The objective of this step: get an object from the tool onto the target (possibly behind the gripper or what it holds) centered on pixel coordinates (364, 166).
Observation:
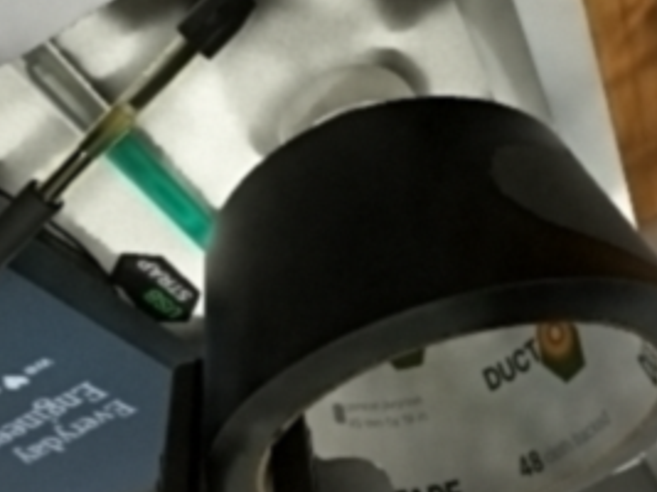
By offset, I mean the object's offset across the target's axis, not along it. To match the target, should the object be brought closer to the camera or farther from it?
Farther
